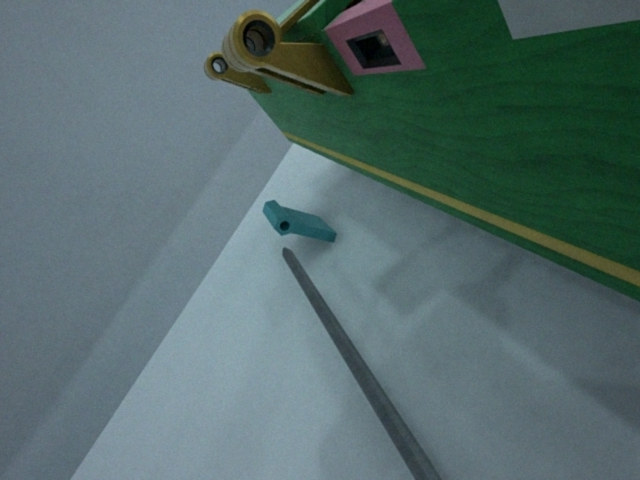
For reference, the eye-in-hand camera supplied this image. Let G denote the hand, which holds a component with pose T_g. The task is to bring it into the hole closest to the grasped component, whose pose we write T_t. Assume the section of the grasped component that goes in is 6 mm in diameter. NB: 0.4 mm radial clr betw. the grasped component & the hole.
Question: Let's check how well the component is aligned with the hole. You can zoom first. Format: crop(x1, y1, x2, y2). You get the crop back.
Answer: crop(220, 170, 320, 270)
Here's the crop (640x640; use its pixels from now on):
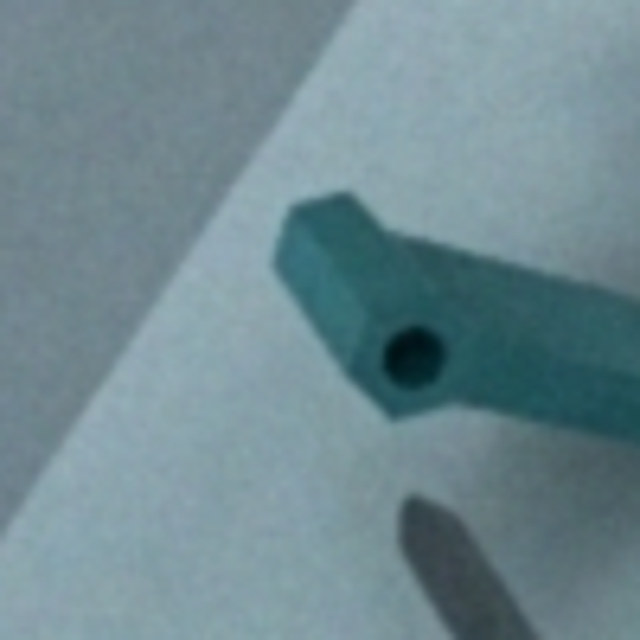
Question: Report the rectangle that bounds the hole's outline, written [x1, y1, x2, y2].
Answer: [382, 326, 447, 389]
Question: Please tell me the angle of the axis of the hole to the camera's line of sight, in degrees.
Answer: 23.4
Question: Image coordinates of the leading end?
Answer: (412, 506)
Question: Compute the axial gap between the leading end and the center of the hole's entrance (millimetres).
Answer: 33.9
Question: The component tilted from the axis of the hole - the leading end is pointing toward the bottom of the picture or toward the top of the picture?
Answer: Up
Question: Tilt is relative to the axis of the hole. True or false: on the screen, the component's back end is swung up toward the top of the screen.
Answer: False
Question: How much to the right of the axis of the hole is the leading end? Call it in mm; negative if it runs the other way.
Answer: -8.7
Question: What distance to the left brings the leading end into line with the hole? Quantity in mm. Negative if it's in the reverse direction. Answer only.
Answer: -8.7
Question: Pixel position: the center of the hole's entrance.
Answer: (414, 358)
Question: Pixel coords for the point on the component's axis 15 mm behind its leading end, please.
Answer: (458, 581)
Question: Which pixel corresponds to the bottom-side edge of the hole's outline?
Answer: (415, 389)
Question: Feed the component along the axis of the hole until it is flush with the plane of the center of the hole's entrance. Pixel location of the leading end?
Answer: (331, 381)
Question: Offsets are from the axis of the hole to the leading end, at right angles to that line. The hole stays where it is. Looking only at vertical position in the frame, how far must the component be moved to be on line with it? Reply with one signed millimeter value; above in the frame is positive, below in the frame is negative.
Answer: +1.5 mm
